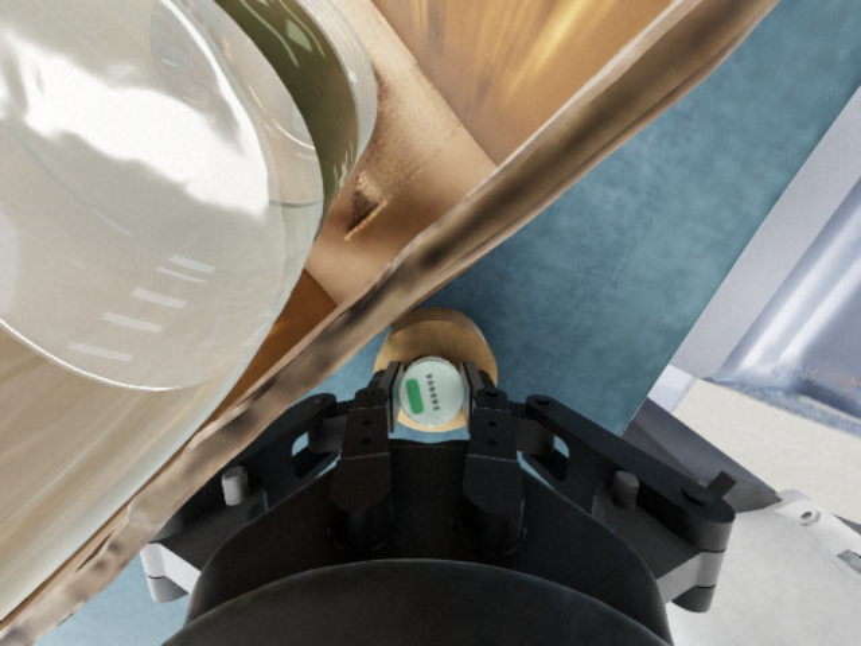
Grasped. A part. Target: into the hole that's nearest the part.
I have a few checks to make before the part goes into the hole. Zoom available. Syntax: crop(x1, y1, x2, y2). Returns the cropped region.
crop(360, 300, 500, 440)
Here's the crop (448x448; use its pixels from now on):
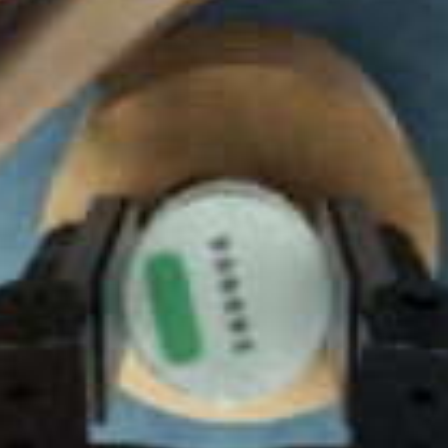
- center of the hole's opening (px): x=239, y=257
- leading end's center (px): x=227, y=275
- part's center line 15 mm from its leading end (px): x=226, y=291
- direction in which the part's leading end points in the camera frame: [0.02, 0.07, 1.00]
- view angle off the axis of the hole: 28.8°
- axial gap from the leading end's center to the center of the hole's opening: 7.0 mm
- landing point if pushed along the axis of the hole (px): x=227, y=256
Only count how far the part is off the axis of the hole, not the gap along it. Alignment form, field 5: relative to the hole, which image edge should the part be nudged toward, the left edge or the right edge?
Right edge
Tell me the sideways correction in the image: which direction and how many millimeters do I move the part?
Right, 2.2 mm
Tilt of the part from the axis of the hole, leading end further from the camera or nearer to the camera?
further
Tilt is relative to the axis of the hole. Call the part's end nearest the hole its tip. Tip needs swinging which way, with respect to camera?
Toward the camera.
